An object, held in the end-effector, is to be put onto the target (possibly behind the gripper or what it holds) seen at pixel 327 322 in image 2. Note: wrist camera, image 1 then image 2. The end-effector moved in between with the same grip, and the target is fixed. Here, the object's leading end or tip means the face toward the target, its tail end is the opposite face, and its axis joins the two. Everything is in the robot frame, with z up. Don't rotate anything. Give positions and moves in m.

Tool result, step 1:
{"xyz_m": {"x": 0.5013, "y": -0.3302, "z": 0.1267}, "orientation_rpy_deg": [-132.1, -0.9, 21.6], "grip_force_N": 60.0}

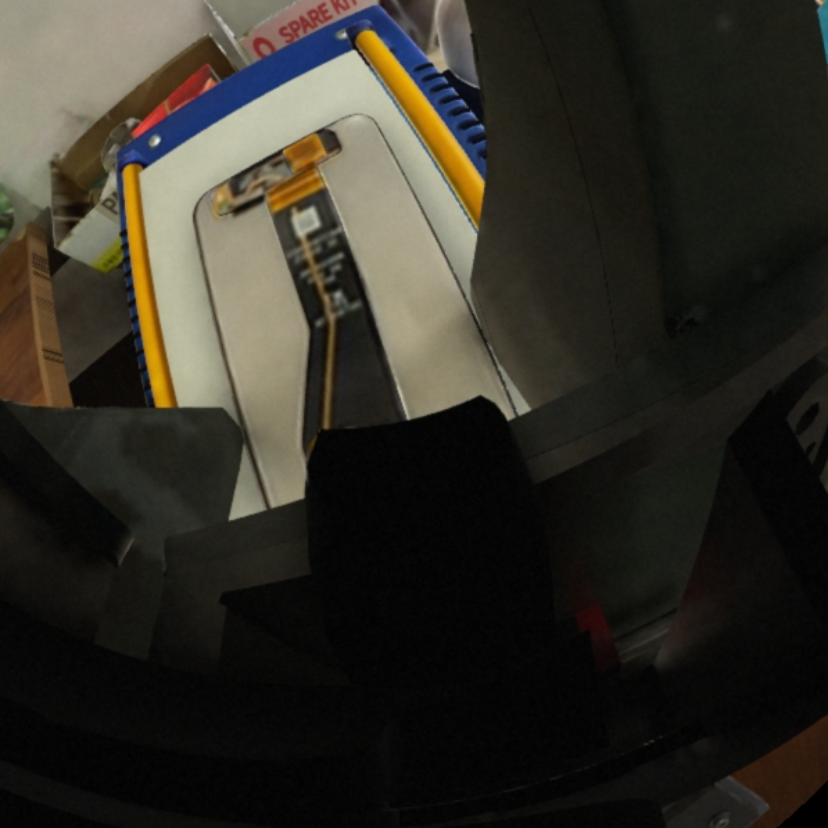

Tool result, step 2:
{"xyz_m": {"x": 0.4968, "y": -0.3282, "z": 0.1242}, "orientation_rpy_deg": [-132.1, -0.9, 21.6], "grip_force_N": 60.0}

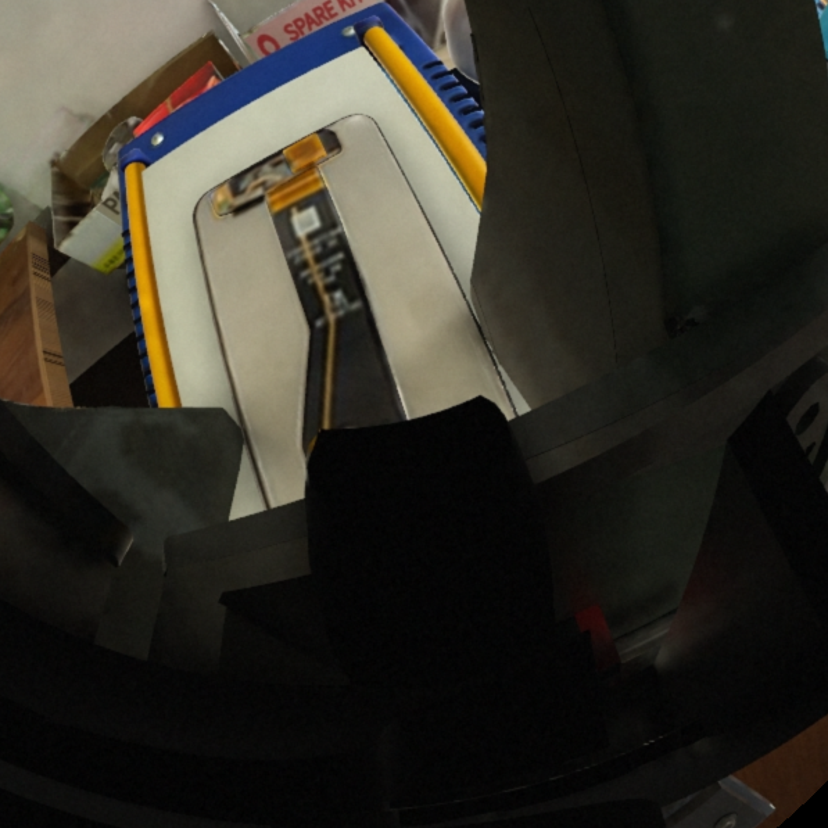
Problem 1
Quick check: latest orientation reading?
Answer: [-132.1, -0.9, 21.6]

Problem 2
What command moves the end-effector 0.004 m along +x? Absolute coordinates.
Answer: {"x": 0.5008, "y": -0.3282, "z": 0.1242}

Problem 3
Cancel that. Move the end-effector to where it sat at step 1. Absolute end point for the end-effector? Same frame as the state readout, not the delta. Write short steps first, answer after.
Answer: Now at {"x": 0.4968, "y": -0.3282, "z": 0.1242}
Move by {"x": 0.0045, "y": -0.0020, "z": 0.0025}
x: 0.4968 + 0.0045 = 0.5013
y: -0.3282 - 0.0020 = -0.3302
z: 0.1242 + 0.0025 = 0.1267
Final answer: {"x": 0.5013, "y": -0.3302, "z": 0.1267}
